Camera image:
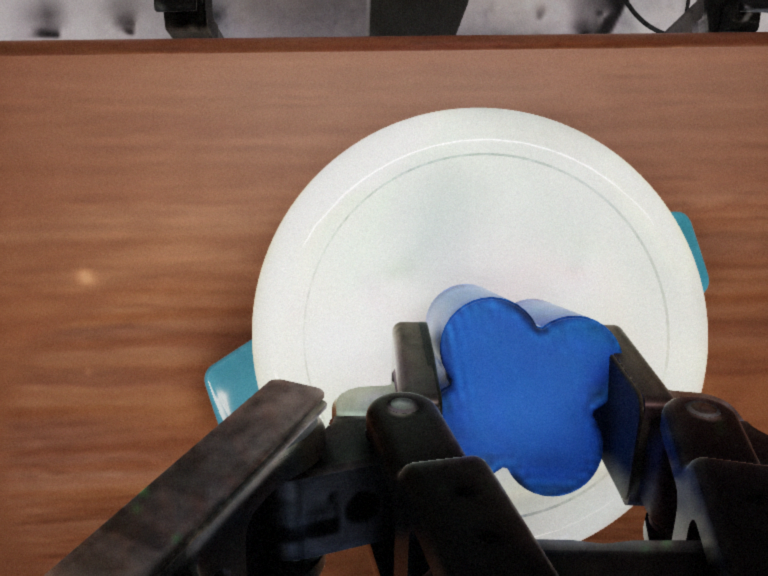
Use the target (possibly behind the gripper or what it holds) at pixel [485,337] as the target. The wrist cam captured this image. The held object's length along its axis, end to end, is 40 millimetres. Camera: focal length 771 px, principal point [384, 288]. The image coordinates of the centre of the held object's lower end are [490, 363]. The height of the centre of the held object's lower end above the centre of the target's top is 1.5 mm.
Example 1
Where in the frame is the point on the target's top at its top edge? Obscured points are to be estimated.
[485, 118]

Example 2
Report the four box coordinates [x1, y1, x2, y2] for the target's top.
[266, 120, 700, 555]

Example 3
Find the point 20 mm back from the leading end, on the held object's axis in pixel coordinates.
[504, 379]

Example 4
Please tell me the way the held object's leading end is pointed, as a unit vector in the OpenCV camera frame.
[-0.02, -0.07, 1.00]

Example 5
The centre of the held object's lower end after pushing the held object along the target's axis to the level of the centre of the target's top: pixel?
[489, 363]

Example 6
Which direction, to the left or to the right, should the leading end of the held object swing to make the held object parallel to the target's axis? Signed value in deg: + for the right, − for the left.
-1.0

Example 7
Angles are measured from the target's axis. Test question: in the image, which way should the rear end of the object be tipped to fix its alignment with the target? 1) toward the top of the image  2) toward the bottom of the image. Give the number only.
1

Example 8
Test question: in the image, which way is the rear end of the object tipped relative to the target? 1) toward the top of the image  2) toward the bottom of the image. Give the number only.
2

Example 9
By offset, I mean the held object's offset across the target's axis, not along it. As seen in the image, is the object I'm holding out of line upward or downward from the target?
downward

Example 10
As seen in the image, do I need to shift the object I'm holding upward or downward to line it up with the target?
upward
